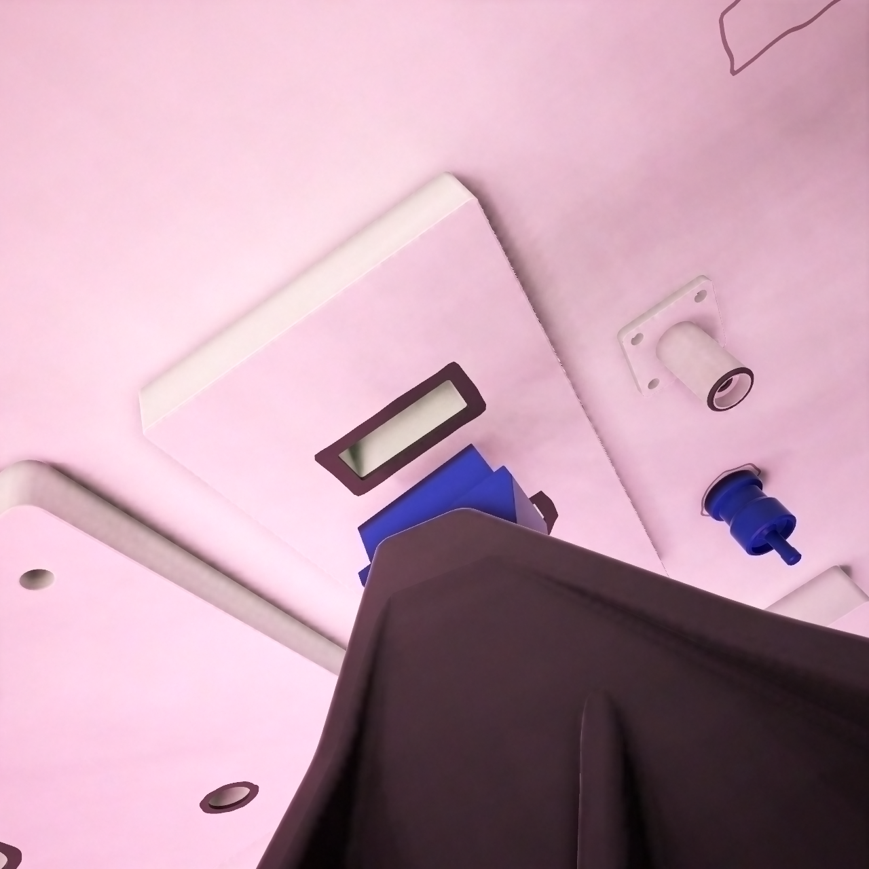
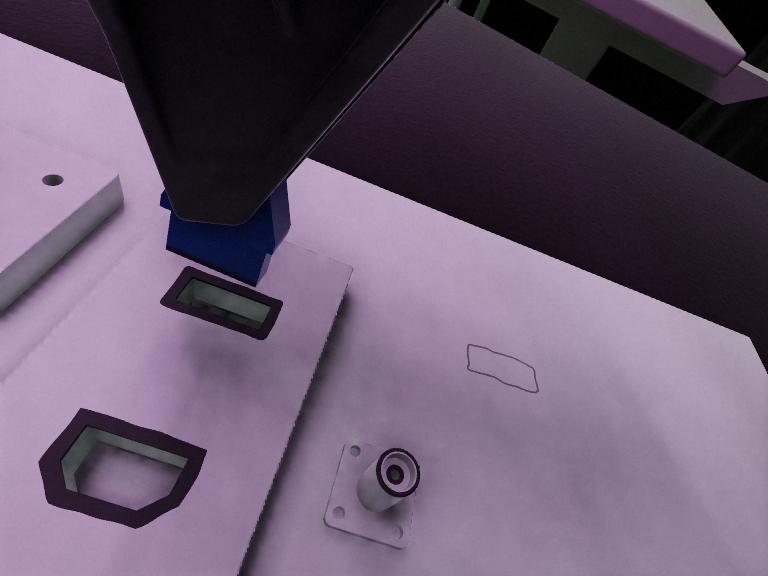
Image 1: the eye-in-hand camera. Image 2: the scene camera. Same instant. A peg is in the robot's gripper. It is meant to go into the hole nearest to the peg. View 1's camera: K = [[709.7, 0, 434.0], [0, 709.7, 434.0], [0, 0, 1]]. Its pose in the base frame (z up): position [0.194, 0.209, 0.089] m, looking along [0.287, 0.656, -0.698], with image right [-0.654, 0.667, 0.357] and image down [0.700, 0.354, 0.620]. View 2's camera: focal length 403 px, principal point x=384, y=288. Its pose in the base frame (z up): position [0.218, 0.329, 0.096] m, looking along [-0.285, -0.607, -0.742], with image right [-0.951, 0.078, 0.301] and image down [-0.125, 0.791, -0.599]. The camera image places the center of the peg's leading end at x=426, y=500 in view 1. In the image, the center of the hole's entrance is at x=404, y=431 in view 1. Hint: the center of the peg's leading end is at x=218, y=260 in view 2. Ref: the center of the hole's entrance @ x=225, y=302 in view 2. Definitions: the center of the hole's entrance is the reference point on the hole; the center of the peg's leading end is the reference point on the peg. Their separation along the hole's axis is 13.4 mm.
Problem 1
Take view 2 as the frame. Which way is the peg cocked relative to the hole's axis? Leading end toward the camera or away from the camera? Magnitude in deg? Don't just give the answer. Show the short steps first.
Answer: Leading end at x=218, y=260
10 mm back along its center line: x=228, y=220
If it were straight, that would be at x=218, y=225
The difference has a component of 7.3 px away from the camera
At about 3.81 px/mm, that's 7.3 / 3.81 = 1.9 mm
Its back end leans asin(1.9 / 10) = 11° that way, so its leading end points toward the camera
So: toward, 11°
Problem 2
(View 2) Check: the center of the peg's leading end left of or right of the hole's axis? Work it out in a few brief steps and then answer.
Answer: Leading end at x=218, y=260, hole at x=225, y=302
Gap along the axis ≈ 13.4 mm
Pushed straight in, it lands at x=218, y=299
Its miss has a component of 6.5 px left
Scale that way ≈ 4.74 px/mm
Offset = 6.5 / 4.74 = 1.4 mm
So: left
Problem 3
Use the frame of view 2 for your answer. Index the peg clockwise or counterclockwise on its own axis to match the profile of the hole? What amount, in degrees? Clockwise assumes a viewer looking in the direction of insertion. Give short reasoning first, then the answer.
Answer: Across its leading end, its midline runs from x=174, y=241 to x=261, y=279
Matched to the hole, that would run from x=174, y=241 to x=261, y=279
So it's rolled about 0°
So: 0°
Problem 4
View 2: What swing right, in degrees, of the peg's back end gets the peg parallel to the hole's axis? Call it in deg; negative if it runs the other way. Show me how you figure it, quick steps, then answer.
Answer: Leading end at x=218, y=260
10 mm back along its center line: x=228, y=220
If it were straight, that would be at x=218, y=225
The difference has a component of 9.9 px right
At about 5.78 px/mm, that's 9.9 / 5.78 = 1.7 mm
Its back end leans asin(1.7 / 10) = 10° that way, so its leading end points left
So: -10
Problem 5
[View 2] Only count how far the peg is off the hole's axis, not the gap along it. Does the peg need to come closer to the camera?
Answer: Yes.
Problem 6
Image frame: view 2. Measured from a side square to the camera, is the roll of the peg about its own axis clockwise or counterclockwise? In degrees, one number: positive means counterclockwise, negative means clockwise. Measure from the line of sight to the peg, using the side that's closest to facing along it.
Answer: -18
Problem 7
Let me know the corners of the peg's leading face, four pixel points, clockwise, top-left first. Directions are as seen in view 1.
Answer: x=357, y=527, x=471, y=442, x=494, y=474, x=384, y=556
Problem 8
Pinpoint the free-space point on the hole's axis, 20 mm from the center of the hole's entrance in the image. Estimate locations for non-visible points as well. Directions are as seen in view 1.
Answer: x=457, y=530
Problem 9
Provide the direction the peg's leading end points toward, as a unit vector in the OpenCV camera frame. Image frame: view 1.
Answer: [-0.29, -0.43, 0.86]
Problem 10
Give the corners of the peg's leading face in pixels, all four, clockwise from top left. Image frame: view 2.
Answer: x=165, y=249, x=182, y=234, x=266, y=271, x=255, y=287
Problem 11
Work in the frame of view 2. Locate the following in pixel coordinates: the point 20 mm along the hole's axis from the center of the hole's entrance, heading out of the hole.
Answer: x=225, y=242
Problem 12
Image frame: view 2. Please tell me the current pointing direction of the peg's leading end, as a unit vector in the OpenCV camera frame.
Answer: [-0.41, 0.73, 0.55]
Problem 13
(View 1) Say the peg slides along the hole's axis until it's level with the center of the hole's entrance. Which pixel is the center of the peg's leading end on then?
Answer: x=394, y=437
